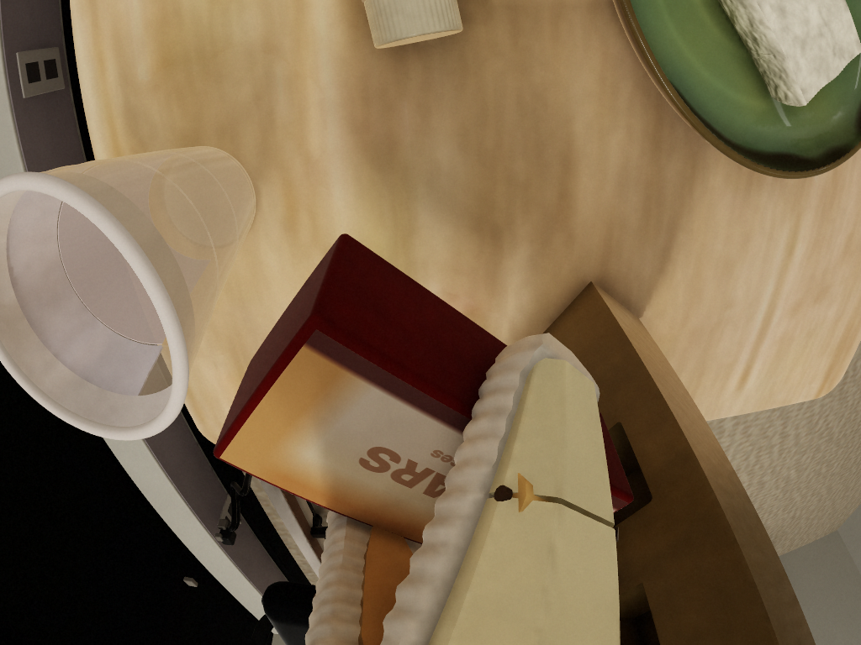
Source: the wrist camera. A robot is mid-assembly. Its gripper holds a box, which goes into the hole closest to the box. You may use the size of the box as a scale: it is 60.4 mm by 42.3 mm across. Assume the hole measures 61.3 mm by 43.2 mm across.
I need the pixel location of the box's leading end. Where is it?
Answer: [556, 494]
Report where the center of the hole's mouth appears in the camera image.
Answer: [582, 497]
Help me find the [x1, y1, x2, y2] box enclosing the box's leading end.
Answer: [494, 412, 636, 571]
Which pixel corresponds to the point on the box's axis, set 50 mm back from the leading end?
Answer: [461, 449]
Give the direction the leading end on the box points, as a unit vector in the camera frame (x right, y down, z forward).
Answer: [0.77, 0.51, 0.38]
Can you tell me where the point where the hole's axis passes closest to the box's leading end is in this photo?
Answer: [545, 483]
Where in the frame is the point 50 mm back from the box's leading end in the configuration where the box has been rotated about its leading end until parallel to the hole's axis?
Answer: [452, 453]
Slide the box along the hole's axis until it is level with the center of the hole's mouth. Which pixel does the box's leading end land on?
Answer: [593, 507]
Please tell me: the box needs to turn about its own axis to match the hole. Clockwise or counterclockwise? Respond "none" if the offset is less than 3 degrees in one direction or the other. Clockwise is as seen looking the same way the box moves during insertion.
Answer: none
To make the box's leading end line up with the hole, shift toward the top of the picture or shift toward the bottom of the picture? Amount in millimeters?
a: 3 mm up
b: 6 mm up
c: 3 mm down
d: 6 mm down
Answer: a
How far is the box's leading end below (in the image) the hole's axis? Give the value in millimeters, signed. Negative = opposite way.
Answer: 3
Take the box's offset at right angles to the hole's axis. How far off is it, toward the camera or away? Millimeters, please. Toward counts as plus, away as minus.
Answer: +8 mm
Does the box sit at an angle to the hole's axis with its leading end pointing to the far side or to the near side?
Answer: Far side
